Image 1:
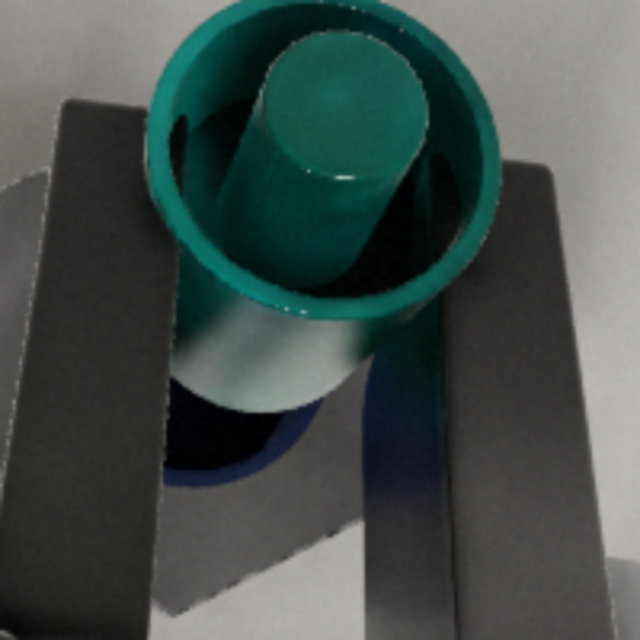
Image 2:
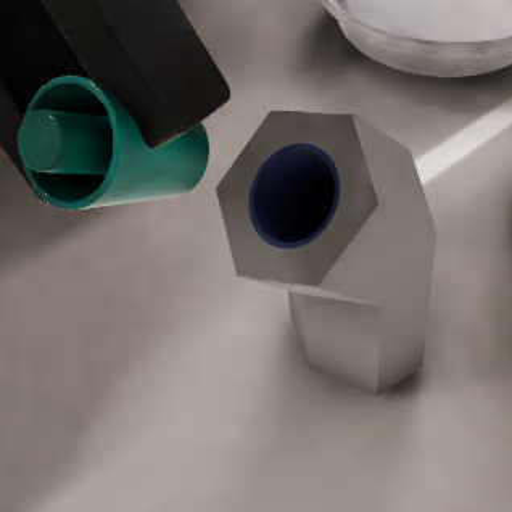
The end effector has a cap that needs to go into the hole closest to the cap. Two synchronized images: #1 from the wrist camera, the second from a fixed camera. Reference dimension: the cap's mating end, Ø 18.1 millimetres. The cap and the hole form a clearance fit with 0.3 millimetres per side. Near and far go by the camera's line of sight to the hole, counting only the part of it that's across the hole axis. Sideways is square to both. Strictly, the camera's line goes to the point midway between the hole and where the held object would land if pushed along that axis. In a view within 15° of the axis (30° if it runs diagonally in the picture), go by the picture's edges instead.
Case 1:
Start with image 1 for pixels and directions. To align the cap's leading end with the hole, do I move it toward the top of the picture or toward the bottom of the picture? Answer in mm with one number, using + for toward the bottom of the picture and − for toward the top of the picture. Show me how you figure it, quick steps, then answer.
Leading end at (254, 294), hole at (193, 344)
Gap along the axis ≈ 32.8 mm
Pushed straight in, it lands at (218, 349)
Its miss has a component of 5.5 px toward the bottom of the picture
Scale that way ≈ 13.37 px/mm
Offset = 5.5 / 13.37 = 0.4 mm
=> -0.4

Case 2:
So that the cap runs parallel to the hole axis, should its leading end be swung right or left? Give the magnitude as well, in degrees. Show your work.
Leading end at (254, 294)
20 mm back along its center line: (317, 165)
If it were straight, that would be at (286, 245)
The difference has a component of 32.3 px right
At about 18.71 px/mm, that's 32.3 / 18.71 = 1.7 mm
Its back end leans asin(1.7 / 20) = 5° that way, so its leading end points left
=> 5° right

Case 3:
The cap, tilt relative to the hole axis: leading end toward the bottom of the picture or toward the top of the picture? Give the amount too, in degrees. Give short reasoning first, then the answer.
Leading end at (254, 294)
20 mm back along its center line: (317, 165)
If it were straight, that would be at (286, 245)
The difference has a component of 82.3 px toward the top of the picture
At about 18.67 px/mm, that's 82.3 / 18.67 = 4.4 mm
Its back end leans asin(4.4 / 20) = 13° that way, so its leading end points toward the bottom of the picture
=> 13° down

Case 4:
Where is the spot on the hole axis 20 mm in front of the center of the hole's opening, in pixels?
(210, 312)

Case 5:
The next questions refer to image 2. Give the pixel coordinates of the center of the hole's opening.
(293, 195)

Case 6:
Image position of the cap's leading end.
(173, 150)

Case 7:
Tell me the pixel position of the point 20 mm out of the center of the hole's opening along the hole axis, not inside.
(230, 168)

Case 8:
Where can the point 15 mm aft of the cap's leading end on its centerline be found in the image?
(106, 145)

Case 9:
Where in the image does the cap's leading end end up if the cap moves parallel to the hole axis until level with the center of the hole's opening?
(285, 198)

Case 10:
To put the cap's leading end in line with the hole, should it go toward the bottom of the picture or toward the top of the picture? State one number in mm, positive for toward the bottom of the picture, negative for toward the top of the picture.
-1.1
